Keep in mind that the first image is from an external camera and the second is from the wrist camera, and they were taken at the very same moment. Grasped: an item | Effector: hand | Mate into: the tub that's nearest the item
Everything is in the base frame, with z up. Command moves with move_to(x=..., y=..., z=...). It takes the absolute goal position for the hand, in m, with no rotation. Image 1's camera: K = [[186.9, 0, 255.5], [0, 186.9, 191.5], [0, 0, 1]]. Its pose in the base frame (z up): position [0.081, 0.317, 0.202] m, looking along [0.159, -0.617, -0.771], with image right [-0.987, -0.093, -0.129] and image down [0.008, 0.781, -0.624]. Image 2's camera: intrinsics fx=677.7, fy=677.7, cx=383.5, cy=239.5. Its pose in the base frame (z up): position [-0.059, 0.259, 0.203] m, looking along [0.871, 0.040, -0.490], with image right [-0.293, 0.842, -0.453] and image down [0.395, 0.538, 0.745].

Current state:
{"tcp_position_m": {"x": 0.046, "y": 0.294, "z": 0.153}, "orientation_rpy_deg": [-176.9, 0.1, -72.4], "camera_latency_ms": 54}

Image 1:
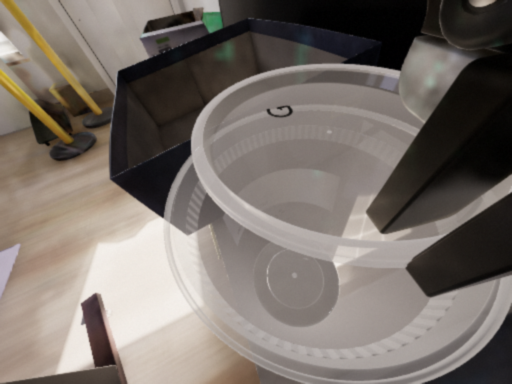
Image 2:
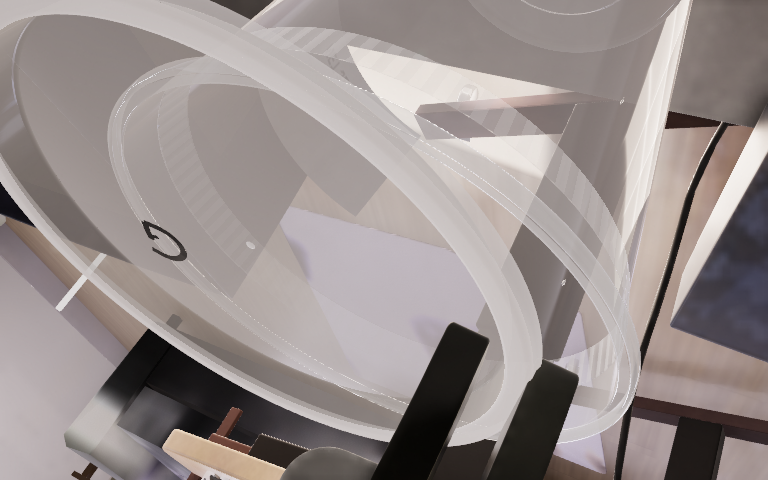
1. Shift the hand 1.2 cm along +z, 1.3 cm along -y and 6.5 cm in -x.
move_to(x=-0.019, y=0.281, z=0.165)
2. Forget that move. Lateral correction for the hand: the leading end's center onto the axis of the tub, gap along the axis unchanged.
move_to(x=0.056, y=0.316, z=0.153)
